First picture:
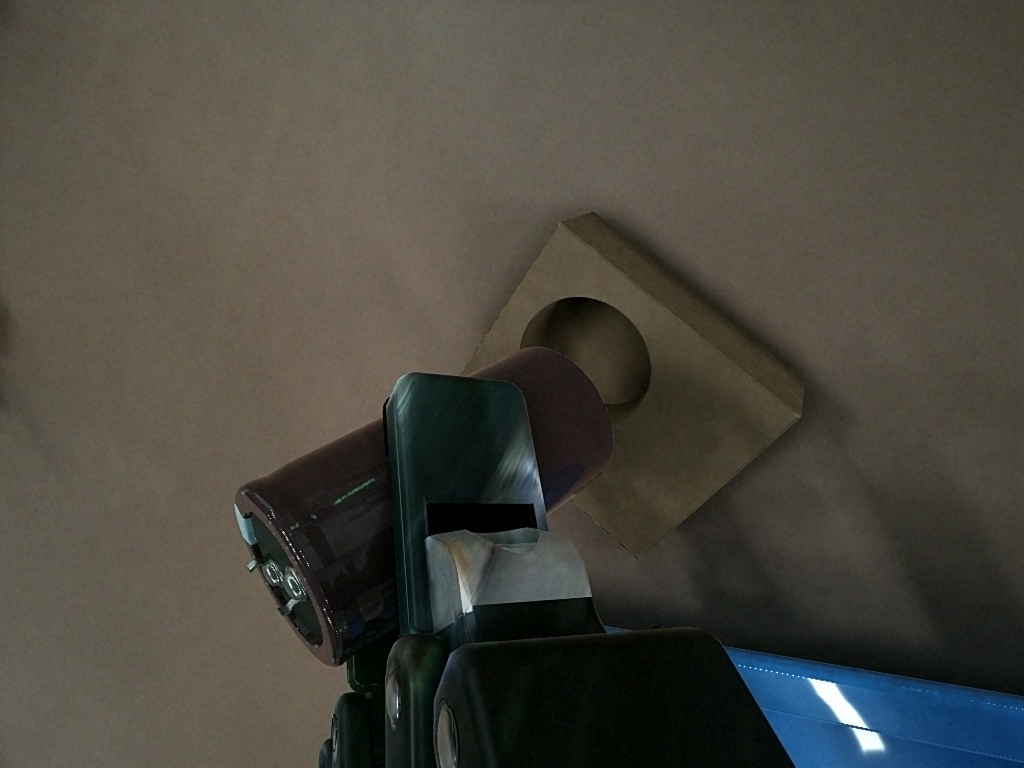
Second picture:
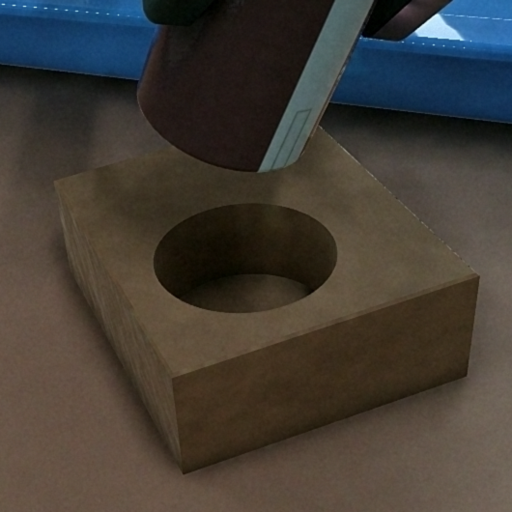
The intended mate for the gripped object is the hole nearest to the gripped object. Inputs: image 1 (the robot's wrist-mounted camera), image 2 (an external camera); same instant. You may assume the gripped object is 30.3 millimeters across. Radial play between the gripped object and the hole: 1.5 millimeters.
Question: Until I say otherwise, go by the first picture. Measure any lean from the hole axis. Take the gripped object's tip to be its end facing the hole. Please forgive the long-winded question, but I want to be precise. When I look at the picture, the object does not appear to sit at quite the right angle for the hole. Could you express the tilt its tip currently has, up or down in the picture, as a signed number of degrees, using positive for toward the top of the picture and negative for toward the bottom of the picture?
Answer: +7.9°
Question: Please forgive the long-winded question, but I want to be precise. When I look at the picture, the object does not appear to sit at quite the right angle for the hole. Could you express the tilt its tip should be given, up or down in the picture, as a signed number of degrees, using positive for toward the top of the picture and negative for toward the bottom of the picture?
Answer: -7.9°
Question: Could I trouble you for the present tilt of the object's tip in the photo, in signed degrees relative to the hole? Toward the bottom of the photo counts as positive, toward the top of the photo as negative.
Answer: -7.9°
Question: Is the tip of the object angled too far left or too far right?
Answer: Too far right
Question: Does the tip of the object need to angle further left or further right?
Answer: Further left
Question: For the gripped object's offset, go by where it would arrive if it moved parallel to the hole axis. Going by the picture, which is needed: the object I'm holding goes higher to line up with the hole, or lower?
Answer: higher
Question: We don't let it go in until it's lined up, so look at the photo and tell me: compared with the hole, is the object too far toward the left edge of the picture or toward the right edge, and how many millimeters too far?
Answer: Toward the right edge, 4.1 mm
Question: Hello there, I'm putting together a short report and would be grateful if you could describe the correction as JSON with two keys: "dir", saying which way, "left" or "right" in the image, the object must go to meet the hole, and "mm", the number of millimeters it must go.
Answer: {"dir": "left", "mm": 4.1}
